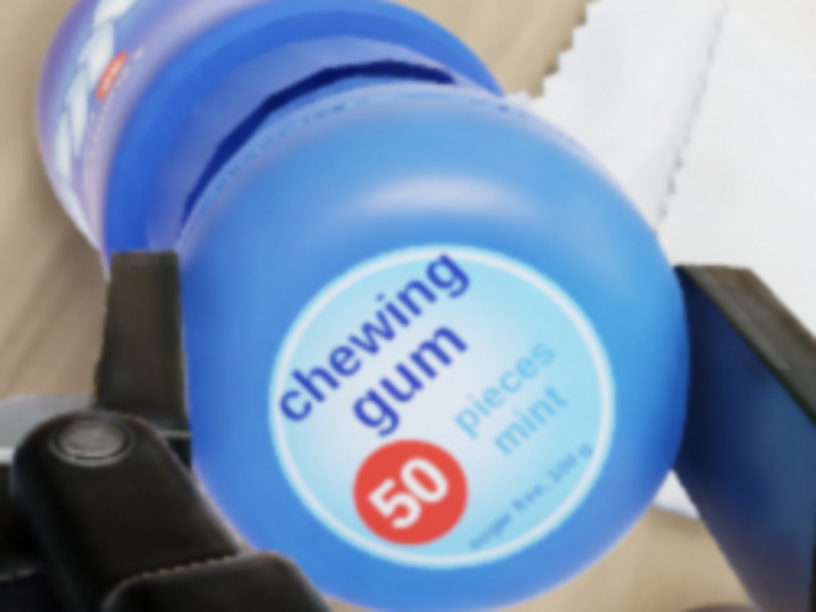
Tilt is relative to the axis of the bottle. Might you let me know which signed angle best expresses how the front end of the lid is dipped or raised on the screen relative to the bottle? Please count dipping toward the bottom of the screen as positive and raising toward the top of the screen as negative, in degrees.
-5°
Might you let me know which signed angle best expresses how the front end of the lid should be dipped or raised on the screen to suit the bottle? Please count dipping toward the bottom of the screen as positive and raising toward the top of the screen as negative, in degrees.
+5°
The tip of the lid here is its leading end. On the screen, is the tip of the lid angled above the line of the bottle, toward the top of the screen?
Yes
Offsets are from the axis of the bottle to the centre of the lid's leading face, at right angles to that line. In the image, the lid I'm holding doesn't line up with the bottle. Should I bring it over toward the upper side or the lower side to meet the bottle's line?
upper
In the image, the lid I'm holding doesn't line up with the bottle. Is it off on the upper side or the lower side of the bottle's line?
lower
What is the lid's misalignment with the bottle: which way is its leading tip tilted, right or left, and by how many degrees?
Right, 12 degrees
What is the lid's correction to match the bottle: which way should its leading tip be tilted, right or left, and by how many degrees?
Left, 12 degrees
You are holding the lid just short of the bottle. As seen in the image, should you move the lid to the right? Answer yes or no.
No
